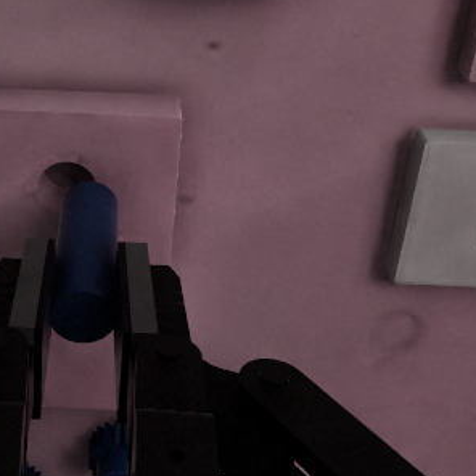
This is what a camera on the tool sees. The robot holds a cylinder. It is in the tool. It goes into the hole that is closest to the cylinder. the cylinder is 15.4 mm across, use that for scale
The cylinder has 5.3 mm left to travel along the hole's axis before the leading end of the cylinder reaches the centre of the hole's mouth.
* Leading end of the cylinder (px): [90, 204]
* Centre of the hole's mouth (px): [67, 188]
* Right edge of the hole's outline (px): [96, 191]
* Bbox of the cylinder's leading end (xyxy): [61, 179, 118, 228]
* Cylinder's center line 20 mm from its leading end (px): [87, 245]
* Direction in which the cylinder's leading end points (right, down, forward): [0.04, -0.43, 0.90]
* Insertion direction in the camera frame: [0.04, -0.43, 0.90]
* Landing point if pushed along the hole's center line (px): [90, 195]
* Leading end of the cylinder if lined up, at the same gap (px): [65, 198]
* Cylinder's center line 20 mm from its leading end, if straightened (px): [87, 245]
